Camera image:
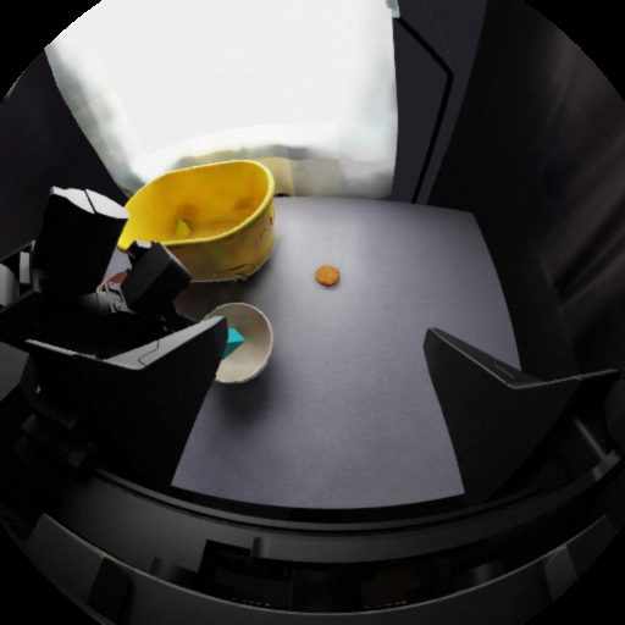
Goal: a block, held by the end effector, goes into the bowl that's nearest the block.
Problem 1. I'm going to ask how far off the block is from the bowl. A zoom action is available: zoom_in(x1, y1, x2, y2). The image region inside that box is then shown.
zoom_in(170, 270, 310, 410)
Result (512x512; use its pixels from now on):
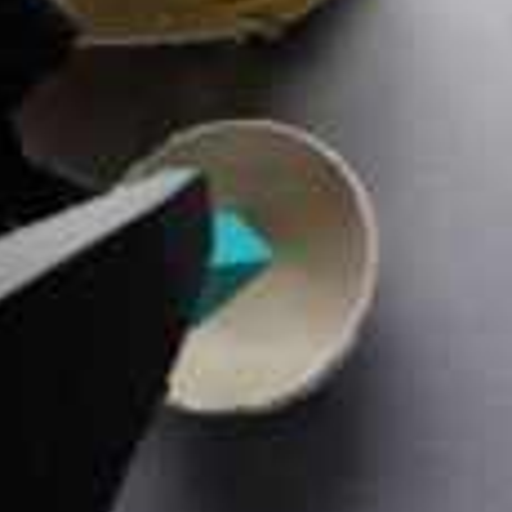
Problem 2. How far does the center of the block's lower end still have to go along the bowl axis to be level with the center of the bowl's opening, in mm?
Can't tell exactly from this far: probably 0 to 19 mm. A closer look would help.
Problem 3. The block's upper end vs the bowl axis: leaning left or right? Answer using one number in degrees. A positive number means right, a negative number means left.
-2
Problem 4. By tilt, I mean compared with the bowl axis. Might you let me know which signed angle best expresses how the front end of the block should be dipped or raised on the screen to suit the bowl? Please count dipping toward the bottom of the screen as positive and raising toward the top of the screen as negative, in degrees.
-11°
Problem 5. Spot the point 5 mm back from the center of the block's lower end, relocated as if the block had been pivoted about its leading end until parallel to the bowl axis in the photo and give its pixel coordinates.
(210, 267)
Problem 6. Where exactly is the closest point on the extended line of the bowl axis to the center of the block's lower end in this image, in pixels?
(215, 250)
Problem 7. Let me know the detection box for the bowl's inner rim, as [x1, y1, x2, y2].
[89, 125, 369, 406]
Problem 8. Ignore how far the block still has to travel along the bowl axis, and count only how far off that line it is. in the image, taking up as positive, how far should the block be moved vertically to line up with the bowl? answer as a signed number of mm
+8.4 mm
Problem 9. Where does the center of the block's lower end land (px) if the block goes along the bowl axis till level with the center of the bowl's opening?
(222, 280)
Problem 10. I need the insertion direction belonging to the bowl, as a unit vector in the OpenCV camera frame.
[0.02, 0.43, 0.90]
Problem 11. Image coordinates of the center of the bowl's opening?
(223, 259)
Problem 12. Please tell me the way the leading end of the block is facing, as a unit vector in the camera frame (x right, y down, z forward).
[0.06, 0.59, 0.80]
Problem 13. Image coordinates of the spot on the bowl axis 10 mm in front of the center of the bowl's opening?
(215, 250)
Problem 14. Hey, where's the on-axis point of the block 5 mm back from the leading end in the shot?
(210, 265)
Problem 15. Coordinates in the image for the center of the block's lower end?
(214, 272)
